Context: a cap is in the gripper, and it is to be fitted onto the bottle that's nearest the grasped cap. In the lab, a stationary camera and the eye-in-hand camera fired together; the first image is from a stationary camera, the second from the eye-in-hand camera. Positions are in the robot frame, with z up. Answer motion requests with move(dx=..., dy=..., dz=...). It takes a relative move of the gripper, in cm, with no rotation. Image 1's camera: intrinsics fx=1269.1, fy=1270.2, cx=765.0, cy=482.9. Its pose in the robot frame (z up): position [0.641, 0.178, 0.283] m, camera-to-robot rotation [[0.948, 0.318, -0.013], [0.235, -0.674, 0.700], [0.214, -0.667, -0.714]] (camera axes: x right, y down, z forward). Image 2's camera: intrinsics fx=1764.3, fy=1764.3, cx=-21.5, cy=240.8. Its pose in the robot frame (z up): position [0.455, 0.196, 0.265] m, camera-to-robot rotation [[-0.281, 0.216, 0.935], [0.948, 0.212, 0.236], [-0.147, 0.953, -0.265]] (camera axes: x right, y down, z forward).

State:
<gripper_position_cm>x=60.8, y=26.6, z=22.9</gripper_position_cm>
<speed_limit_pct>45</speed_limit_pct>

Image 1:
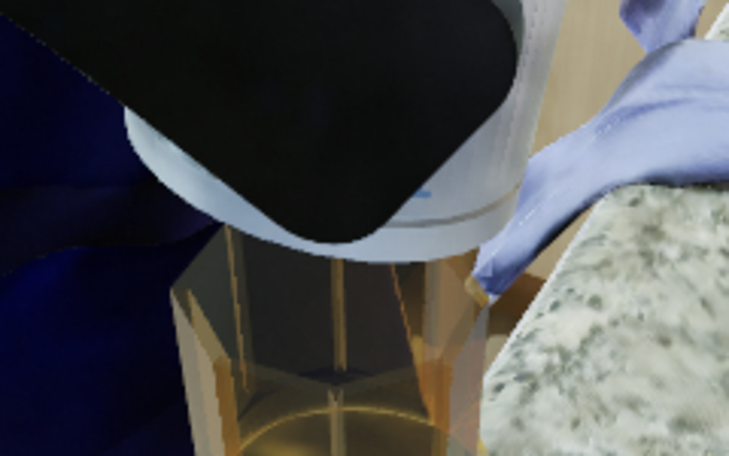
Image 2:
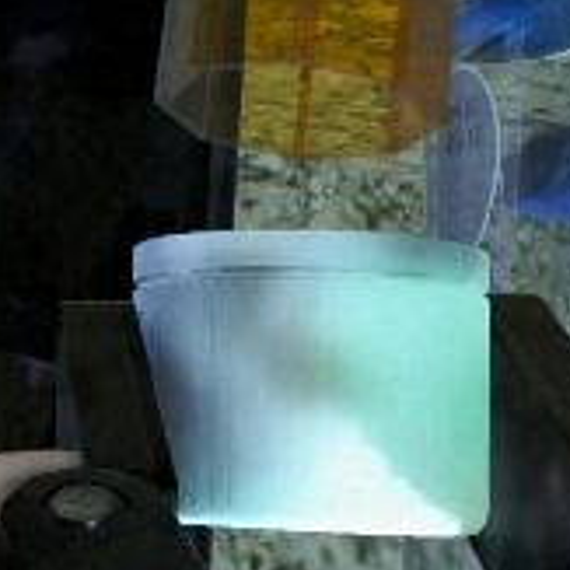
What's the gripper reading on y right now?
26.6 cm

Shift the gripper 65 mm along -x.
move(dx=-6.5, dy=0.0, dz=0.0)

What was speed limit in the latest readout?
45%

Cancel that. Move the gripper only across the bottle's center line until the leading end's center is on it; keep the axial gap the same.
move(dx=0.1, dy=-0.2, dz=0.0)
